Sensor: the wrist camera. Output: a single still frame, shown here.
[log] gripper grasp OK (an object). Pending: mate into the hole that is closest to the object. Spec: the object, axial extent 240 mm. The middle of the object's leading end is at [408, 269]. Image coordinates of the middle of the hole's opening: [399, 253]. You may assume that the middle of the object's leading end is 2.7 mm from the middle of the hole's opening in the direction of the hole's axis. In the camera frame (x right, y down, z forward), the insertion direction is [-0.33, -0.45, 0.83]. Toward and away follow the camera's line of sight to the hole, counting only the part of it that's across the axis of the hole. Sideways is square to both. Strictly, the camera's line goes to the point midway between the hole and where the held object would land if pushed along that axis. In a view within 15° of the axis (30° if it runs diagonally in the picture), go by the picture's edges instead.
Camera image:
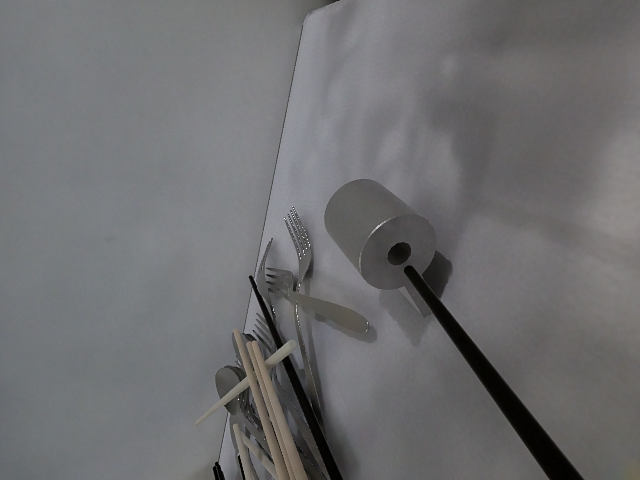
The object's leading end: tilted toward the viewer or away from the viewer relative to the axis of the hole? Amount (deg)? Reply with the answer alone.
away, 7°
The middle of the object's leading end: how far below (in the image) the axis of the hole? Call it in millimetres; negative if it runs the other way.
1.9
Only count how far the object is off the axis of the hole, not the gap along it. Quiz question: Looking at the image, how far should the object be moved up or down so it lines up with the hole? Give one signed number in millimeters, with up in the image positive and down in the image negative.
+1.9 mm
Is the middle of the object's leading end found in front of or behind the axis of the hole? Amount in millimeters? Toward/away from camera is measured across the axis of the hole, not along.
behind, 6.9 mm
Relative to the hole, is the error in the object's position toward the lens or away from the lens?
Away from the lens
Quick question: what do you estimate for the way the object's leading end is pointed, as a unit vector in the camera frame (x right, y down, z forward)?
[-0.19, -0.43, 0.88]
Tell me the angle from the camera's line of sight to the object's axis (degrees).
38°
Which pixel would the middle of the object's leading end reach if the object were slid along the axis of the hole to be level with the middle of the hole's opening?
[404, 265]
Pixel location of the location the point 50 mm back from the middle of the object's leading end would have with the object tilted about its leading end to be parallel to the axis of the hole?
[487, 349]
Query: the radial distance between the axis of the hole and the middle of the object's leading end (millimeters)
7.2 mm
